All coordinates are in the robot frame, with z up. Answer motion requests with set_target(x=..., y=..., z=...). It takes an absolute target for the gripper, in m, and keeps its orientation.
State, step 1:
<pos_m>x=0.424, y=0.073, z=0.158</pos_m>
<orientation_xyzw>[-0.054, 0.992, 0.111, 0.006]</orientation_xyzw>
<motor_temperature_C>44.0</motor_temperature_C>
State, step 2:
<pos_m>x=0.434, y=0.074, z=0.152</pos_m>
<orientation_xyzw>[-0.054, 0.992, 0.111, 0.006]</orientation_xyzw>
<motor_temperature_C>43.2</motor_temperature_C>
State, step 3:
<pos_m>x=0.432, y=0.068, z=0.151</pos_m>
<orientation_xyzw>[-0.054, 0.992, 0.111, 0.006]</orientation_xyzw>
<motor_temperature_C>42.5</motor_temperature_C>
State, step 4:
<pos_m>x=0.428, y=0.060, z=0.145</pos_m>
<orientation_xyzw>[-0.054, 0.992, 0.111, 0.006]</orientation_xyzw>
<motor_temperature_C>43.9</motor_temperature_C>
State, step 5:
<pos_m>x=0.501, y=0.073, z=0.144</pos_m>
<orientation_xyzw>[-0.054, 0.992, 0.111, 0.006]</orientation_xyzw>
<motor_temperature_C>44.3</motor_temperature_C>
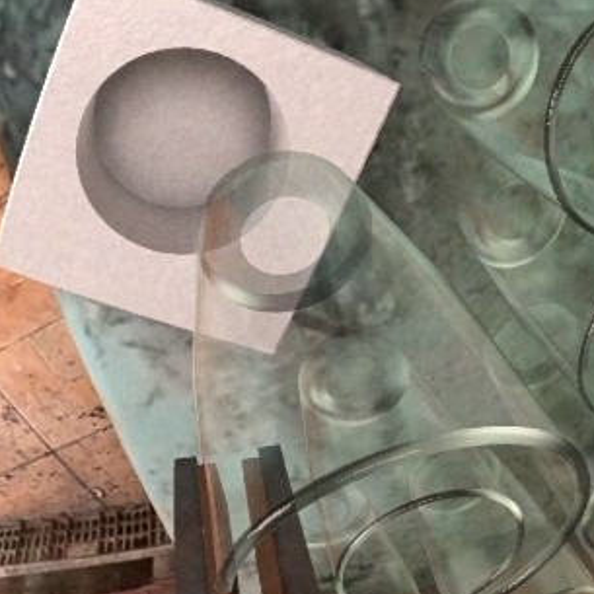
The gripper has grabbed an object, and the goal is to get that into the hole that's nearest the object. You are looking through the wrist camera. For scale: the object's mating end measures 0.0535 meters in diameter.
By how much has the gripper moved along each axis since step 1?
x=0.077, y=0.000, z=-0.014
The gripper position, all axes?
x=0.501, y=0.073, z=0.144
